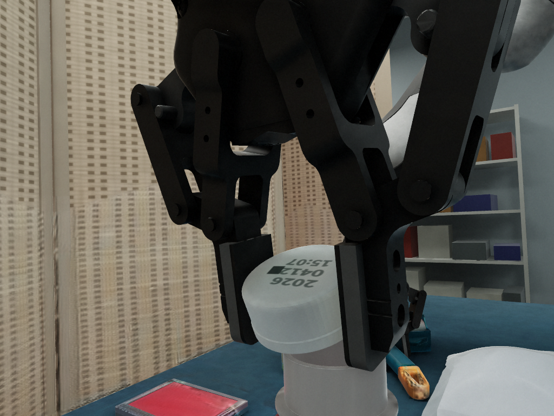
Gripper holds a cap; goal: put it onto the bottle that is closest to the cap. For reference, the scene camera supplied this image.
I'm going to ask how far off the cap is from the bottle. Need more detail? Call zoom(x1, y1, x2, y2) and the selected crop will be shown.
zoom(180, 136, 460, 416)
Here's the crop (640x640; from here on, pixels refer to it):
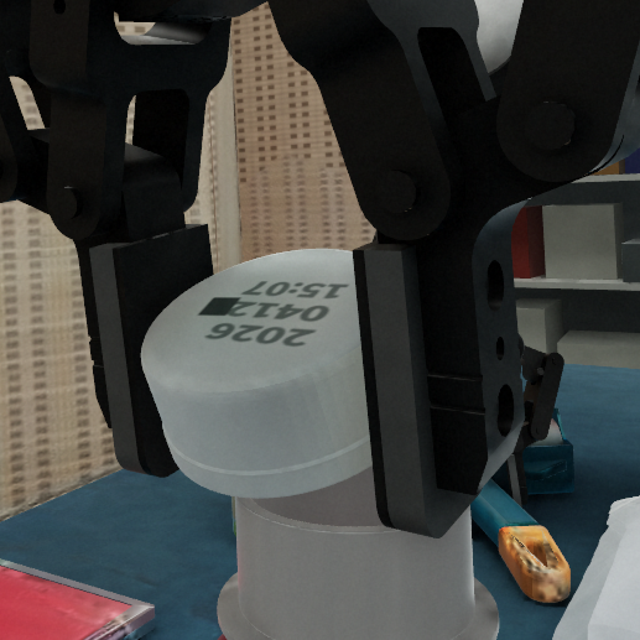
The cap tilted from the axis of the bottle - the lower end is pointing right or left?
right
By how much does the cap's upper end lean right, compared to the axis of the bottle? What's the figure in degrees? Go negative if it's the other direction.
-12.3
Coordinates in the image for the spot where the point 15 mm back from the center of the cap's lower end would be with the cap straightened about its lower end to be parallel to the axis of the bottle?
[291, 306]
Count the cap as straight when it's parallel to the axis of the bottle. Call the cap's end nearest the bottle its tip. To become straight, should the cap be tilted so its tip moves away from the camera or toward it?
It should be tilted so its tip moves toward the camera.
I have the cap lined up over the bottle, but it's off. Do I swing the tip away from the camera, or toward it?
Toward the camera.
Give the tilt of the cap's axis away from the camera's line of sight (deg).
56.4°
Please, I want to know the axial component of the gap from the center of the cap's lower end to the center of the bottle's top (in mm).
10.9 mm
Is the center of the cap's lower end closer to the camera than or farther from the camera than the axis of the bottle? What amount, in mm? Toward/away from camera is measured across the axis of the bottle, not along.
farther, 3.9 mm
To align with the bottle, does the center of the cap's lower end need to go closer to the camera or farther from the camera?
closer
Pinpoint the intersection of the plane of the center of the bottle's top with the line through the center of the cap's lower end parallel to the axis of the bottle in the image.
[299, 476]
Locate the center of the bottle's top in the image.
[350, 485]
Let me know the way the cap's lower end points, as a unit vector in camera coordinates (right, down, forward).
[0.29, 0.91, 0.30]
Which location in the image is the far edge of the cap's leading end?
[287, 338]
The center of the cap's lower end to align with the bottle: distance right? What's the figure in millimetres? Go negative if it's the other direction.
7.5
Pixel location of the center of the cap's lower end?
[296, 404]
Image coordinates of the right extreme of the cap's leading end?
[427, 378]
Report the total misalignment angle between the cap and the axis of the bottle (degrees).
24.2°
